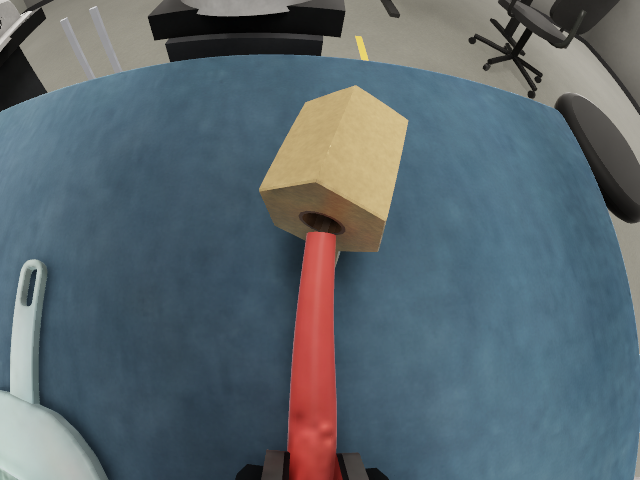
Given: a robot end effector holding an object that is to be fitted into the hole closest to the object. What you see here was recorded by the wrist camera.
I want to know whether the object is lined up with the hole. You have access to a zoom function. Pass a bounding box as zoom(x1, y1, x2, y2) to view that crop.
zoom(210, 180, 450, 420)
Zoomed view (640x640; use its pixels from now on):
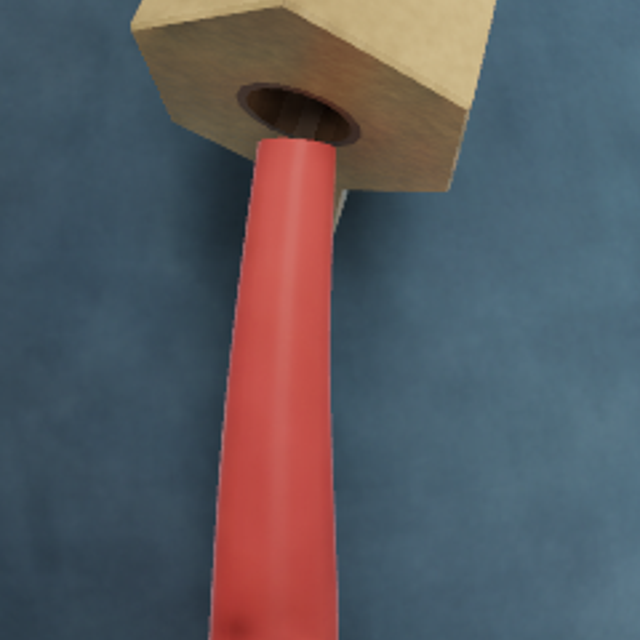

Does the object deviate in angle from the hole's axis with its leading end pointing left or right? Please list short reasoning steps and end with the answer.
Leading end at [297, 145]
30 mm back along its center line: [274, 441]
If it were straight, that would be at [196, 430]
The difference has a component of 81.6 px right
At about 10.47 px/mm, that's 81.6 / 10.47 = 7.8 mm
Its back end leans asin(7.8 / 30) = 15° that way, so its leading end points left
So: Left

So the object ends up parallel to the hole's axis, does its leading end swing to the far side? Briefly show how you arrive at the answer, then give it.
If it were straight, the object would be seen about 66° from end-on
It's seen about 79° from end-on
Its back end leans 79 - 66 = 13° to the far side, so its leading end points to the near side
So: Yes
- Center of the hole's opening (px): [298, 116]
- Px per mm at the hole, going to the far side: 4.2
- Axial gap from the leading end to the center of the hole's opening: 3.2 mm
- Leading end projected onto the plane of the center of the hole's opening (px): [306, 118]
